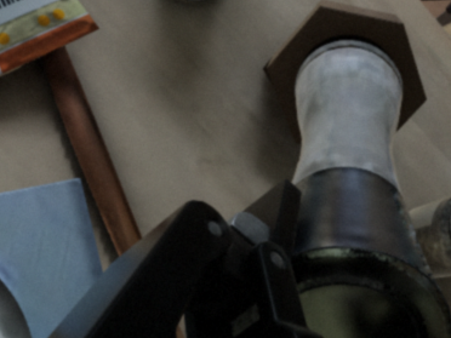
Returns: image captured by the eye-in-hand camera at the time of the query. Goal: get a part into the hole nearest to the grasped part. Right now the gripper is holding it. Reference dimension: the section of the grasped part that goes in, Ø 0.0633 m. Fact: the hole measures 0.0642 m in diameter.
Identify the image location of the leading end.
(349, 91)
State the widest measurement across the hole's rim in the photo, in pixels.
101 px
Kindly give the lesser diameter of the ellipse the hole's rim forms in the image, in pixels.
97 px
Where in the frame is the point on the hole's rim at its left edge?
(297, 86)
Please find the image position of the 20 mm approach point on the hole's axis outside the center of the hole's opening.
(349, 92)
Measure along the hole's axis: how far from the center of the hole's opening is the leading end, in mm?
Hard to tell from nearly end-on: probably 0 to 37 mm. A look from the side would settle it.
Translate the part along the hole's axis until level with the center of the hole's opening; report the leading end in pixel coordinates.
(348, 80)
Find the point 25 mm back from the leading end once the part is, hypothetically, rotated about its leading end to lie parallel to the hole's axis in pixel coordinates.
(350, 103)
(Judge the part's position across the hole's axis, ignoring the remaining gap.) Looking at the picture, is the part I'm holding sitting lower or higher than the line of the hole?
higher
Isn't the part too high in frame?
Yes
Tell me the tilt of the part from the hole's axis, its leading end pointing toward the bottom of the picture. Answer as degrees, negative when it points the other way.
-7.7
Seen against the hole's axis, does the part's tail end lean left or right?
left
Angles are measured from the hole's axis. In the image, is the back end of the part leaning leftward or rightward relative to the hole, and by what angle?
Leftward, 2.7°
